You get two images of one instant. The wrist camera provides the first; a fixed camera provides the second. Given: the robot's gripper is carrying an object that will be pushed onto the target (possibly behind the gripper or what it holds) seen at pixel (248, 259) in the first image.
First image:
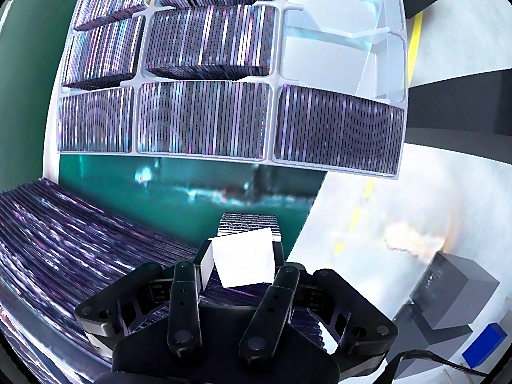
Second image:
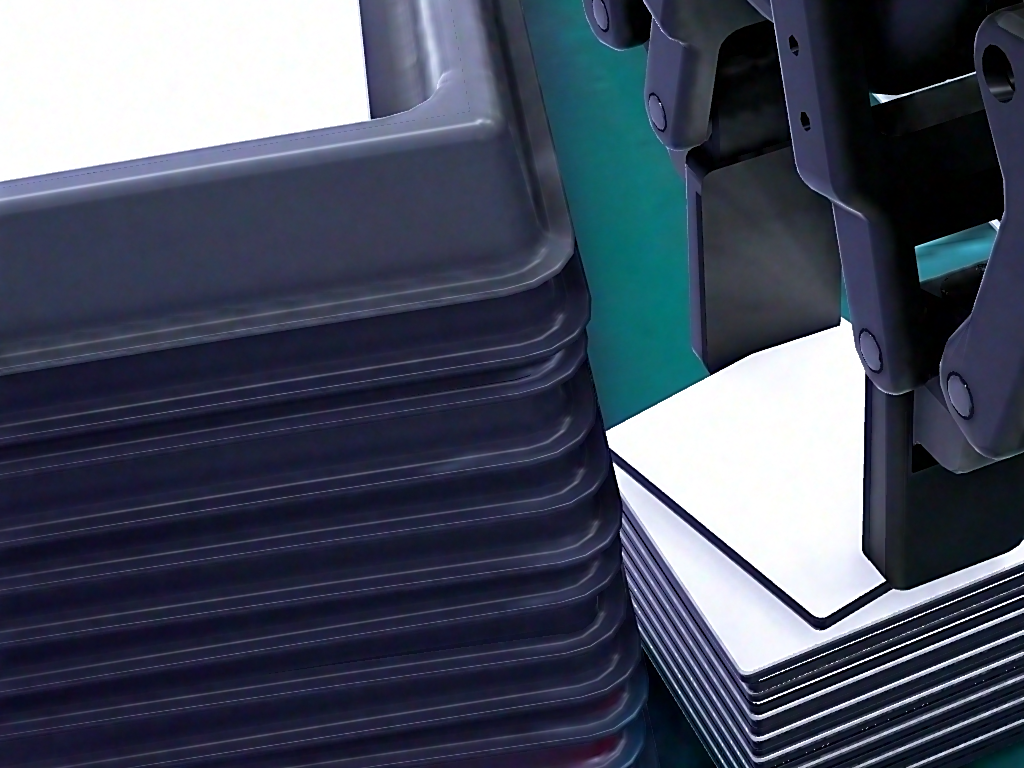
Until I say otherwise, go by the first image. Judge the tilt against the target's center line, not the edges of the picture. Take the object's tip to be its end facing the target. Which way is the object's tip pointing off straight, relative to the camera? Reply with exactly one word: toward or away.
away

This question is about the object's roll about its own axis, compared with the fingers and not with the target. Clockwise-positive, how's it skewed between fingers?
-13°

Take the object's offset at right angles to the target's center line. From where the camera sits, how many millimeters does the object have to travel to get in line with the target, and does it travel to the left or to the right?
2.4 mm, to the right

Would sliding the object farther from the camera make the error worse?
No

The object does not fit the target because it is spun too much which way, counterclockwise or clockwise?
counterclockwise

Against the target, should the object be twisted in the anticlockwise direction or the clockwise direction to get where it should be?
clockwise

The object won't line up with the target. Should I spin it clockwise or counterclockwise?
Spin it 14° clockwise.
